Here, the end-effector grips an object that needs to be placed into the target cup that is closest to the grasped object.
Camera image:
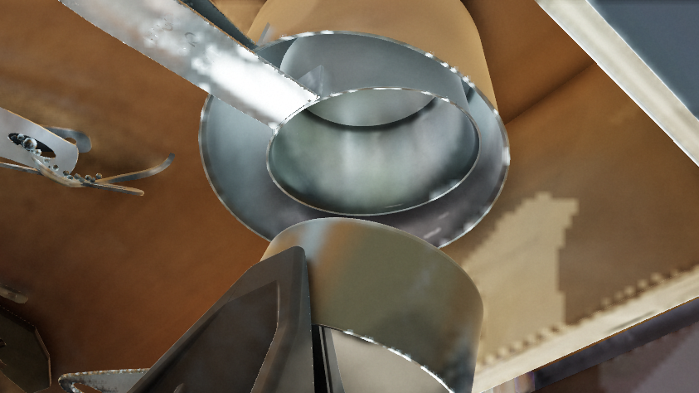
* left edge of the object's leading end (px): [269, 261]
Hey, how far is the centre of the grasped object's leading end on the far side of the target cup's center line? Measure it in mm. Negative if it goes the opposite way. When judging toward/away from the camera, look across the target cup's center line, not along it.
+1.8
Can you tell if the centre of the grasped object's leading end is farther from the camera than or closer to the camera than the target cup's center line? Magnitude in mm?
farther, 1.8 mm
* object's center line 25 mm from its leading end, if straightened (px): [370, 377]
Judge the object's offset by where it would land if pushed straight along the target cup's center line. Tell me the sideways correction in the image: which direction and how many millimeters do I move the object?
Left, 6.0 mm
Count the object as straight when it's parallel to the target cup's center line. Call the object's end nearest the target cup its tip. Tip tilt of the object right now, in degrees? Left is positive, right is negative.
-13°
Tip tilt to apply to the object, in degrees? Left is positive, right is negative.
+13°
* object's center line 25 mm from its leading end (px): [344, 376]
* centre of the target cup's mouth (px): [355, 163]
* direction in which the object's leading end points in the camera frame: [0.25, -0.76, 0.60]
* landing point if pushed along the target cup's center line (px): [377, 168]
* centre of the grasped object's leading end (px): [373, 285]
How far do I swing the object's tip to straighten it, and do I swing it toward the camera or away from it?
2°, away from the camera
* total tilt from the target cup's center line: 13°
